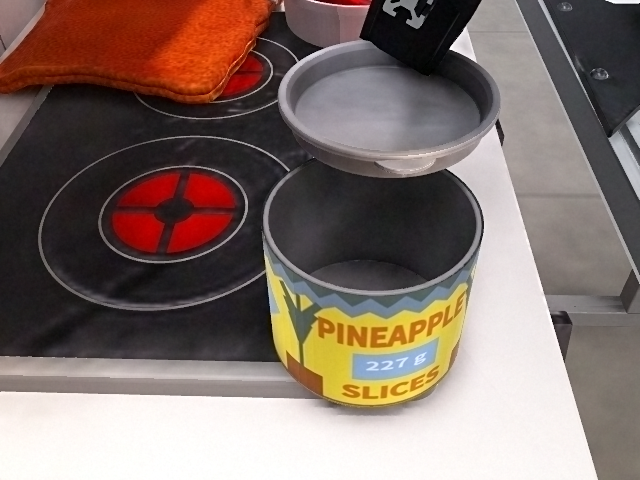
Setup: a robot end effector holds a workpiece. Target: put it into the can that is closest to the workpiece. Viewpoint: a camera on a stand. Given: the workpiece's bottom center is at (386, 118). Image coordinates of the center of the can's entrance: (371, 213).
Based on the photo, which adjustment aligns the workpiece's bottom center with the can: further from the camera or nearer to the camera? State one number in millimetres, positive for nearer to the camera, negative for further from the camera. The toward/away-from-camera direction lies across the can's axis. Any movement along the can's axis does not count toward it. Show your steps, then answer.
Bottom at (386, 118), can at (371, 213)
Gap along the axis ≈ 13.3 mm
Pushed straight in, it lands at (384, 154)
Its miss has a component of 58.9 px further from the camera
Scale that way ≈ 2.08 px/mm
Offset = 58.9 / 2.08 = 28.3 mm
So: +28.3
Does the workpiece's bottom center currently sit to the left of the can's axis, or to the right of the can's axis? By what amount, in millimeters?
right, 2.7 mm
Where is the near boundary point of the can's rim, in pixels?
(366, 290)
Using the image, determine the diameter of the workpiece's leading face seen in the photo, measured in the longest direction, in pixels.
193 px
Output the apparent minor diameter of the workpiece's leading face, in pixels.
108 px
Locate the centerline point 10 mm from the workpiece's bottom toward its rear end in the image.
(388, 89)
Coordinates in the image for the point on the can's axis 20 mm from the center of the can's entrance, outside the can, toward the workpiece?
(374, 156)
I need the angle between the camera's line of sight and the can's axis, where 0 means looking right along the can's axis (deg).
49 deg
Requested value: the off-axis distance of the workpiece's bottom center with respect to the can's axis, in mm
28.5 mm
